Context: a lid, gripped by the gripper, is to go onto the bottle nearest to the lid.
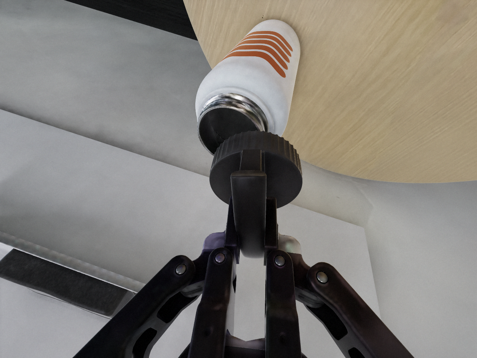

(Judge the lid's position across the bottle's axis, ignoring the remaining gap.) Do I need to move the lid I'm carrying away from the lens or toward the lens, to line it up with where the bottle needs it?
I need to move it toward the lens.
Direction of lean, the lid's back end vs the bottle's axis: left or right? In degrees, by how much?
Right, 9°
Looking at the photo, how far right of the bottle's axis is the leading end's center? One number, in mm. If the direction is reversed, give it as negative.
29.3
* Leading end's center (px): (255, 166)
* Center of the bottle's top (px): (228, 138)
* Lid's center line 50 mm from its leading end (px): (252, 221)
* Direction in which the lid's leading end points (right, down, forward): [0.09, -0.74, 0.67]
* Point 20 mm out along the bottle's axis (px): (221, 153)
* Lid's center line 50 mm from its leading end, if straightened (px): (239, 219)
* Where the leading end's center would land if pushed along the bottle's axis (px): (259, 153)
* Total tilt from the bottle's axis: 10°
